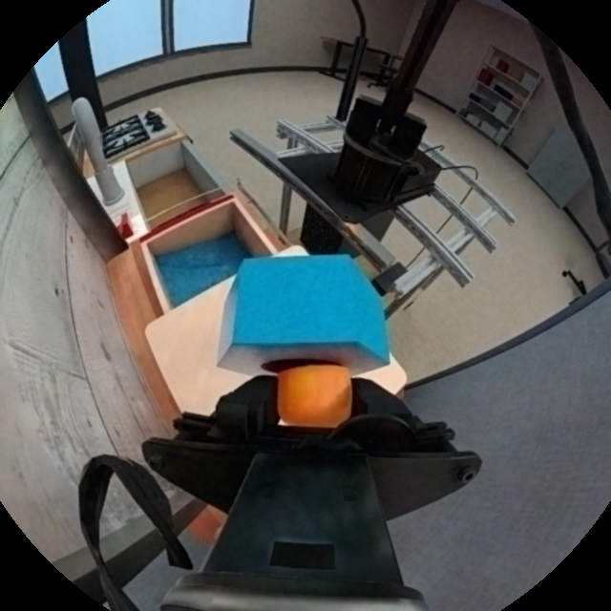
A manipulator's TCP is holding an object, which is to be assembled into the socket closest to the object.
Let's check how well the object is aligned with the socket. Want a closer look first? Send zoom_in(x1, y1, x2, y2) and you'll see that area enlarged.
zoom_in(250, 320, 410, 480)
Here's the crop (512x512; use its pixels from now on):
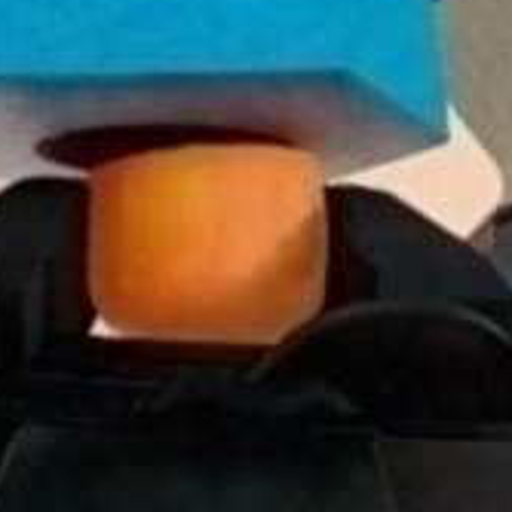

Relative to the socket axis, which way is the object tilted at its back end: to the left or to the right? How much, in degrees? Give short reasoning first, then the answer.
Leading end at (201, 161)
20 mm back along its center line: (210, 289)
If it were straight, that would be at (203, 290)
The difference has a component of 7.9 px to the right
At about 6.76 px/mm, that's 7.9 / 6.76 = 1.2 mm
Its back end leans asin(1.2 / 20) = 3° that way, so its leading end points to the left
=> 3 degrees right

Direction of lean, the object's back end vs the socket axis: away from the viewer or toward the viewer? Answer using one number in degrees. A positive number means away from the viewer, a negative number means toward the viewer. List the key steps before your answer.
If it were straight, the object would be seen about 78° from end-on
It's seen about 79° from end-on
Its back end leans 79 - 78 = 1° away from the viewer, so its leading end points toward the viewer
=> 1
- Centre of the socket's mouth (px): (164, 155)
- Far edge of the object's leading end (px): (199, 181)
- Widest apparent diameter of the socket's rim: 236 px
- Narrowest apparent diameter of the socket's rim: 51 px
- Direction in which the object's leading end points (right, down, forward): [-0.06, -0.89, 0.44]
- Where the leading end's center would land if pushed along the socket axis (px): (201, 152)
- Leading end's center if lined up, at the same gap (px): (164, 164)
